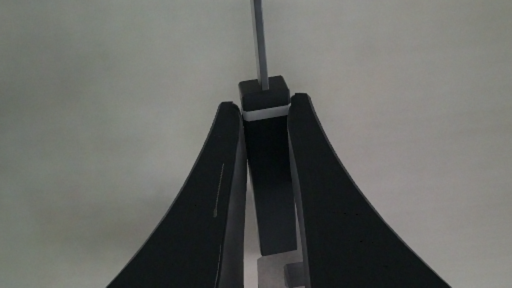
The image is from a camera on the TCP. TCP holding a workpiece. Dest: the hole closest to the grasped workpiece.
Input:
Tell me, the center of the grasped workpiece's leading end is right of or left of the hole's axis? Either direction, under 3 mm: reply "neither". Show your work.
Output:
Leading end at (277, 245), hole at (304, 273)
Gap along the axis ≈ 12.3 mm
Pushed straight in, it lands at (283, 267)
Its miss has a component of 18.9 px left
Scale that way ≈ 2.75 px/mm
Offset = 18.9 / 2.75 = 6.9 mm
So: left

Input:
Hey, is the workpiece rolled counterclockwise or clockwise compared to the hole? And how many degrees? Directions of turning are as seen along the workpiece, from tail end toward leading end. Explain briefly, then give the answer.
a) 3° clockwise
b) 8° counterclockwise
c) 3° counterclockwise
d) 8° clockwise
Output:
Across its leading end, its midline runs from (259, 248) to (295, 241)
Matched to the hole, that would run from (259, 246) to (295, 243)
So it's rolled about 8° counterclockwise
So: b

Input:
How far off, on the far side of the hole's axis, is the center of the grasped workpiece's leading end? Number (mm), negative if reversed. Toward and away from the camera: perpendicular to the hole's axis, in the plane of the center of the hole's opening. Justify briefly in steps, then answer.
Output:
Leading end at (277, 245), hole at (304, 273)
Gap along the axis ≈ 12.3 mm
Pushed straight in, it lands at (283, 267)
Its miss has a component of 10.2 px away from the camera
Scale that way ≈ 2.23 px/mm
Offset = 10.2 / 2.23 = 4.6 mm
So: 4.6

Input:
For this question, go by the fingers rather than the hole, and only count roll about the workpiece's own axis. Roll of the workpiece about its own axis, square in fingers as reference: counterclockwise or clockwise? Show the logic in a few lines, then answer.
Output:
Across its leading end, its midline runs from (259, 248) to (295, 241)
Square in the fingers, that would run from (259, 246) to (296, 244)
So it's rolled about 11° counterclockwise
So: counterclockwise

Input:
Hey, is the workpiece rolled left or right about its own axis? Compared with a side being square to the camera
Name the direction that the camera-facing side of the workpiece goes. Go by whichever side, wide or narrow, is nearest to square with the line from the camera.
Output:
right

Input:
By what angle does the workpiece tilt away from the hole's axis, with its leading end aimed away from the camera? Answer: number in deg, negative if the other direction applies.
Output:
1

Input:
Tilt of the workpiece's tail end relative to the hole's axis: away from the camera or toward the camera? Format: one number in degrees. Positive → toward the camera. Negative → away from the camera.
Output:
1
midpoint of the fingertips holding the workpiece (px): (267, 121)
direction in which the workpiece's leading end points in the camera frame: [0.09, 0.81, 0.58]
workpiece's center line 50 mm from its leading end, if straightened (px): (247, 128)
